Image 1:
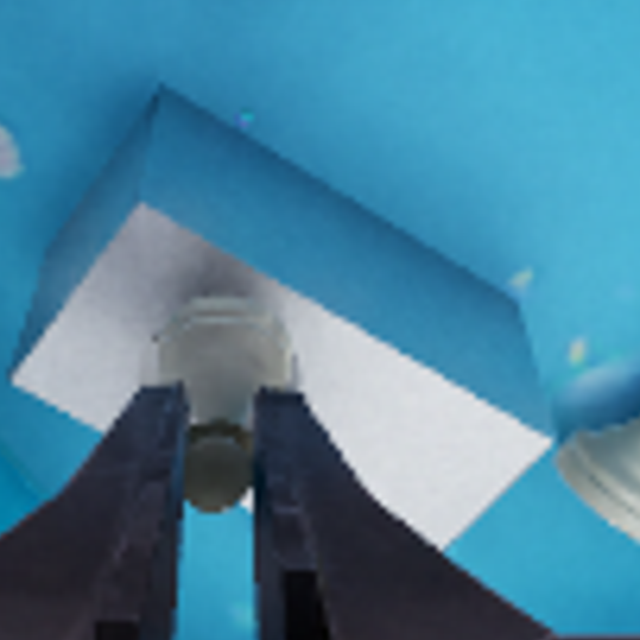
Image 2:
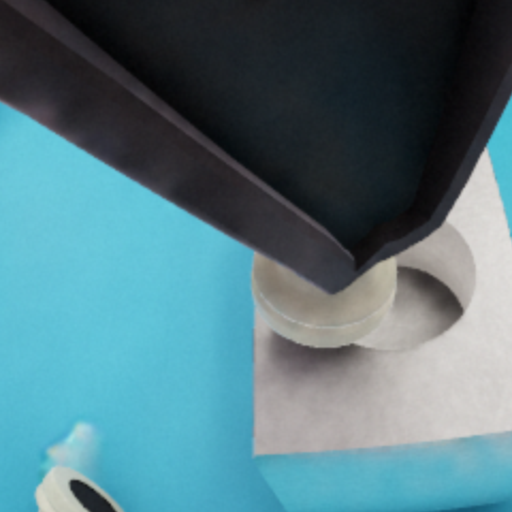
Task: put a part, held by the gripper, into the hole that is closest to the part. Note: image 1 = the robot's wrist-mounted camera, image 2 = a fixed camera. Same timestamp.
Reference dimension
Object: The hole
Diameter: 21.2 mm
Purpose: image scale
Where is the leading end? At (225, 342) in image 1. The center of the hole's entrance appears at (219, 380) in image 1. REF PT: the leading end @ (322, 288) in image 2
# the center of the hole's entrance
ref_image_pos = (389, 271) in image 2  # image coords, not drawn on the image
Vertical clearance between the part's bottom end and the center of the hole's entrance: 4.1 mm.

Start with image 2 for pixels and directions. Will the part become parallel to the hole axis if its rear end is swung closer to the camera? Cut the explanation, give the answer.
Yes
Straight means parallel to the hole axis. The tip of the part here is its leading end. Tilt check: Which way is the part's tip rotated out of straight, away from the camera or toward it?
The tip is rotated 5° toward the camera.
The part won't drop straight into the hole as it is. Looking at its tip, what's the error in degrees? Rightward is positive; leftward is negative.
-9°
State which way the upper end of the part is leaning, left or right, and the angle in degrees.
Right, 9 degrees
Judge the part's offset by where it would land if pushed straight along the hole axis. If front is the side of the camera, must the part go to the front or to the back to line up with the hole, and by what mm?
To the back, 4.0 mm.
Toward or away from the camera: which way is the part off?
Toward the camera
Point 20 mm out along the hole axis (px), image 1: (211, 485)
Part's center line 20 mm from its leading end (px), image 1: (214, 472)
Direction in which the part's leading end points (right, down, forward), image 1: [0.05, -0.64, 0.77]
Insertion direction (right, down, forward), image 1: [0.03, -0.49, 0.87]
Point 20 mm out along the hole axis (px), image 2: (386, 163)
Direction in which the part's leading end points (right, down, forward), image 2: [-0.09, 0.73, 0.67]
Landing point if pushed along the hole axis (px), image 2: (326, 306)
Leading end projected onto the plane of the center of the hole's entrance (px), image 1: (226, 322)
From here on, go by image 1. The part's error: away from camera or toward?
Toward the camera.
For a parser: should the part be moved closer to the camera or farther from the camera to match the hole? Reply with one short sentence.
It should be moved farther from the camera.
